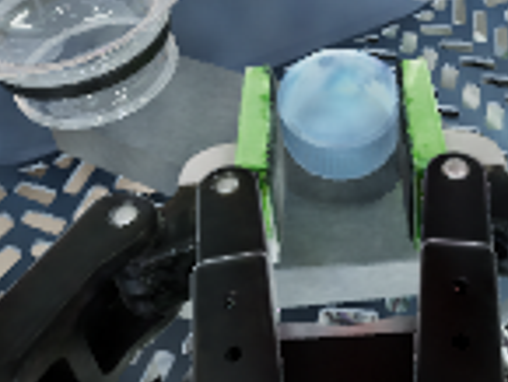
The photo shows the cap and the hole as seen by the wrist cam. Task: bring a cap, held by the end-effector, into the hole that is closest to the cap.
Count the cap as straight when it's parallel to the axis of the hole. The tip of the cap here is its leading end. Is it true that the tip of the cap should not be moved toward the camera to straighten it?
No
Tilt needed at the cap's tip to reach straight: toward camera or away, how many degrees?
Toward, 12°
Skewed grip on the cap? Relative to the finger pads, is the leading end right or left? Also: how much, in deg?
1° left
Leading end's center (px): x=341, y=132
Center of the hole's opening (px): x=339, y=157
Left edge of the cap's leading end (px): x=285, y=131
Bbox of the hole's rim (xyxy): [275, 114, 403, 208]
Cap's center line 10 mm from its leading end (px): x=340, y=110
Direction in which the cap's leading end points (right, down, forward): [0.02, 0.62, 0.79]
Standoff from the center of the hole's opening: 9.7 mm
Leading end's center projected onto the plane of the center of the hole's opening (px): x=339, y=158
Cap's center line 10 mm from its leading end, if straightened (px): x=342, y=104
